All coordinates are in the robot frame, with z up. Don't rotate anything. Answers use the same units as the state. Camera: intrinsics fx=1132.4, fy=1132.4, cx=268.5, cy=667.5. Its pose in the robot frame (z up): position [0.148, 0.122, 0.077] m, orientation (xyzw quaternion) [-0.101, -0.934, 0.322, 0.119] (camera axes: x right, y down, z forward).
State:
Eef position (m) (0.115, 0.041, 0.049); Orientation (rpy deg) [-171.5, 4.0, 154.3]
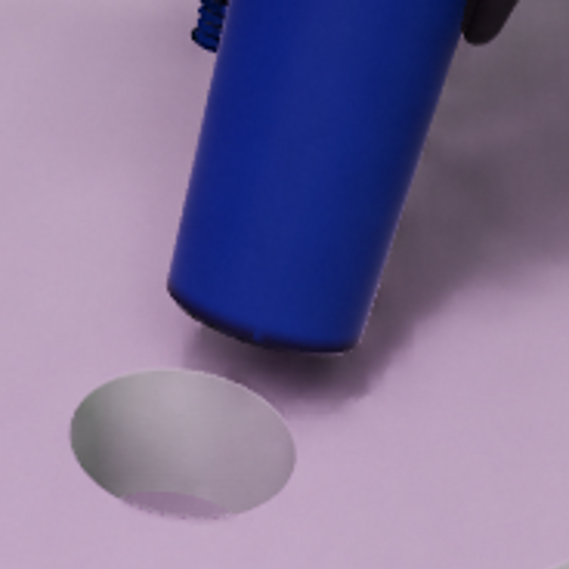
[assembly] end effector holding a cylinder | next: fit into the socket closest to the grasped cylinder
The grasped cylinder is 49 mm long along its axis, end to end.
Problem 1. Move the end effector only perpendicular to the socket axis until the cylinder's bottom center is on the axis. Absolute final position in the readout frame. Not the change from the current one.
(0.122, 0.047, 0.049)
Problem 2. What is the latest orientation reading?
[-171.5, 4.0, 154.3]
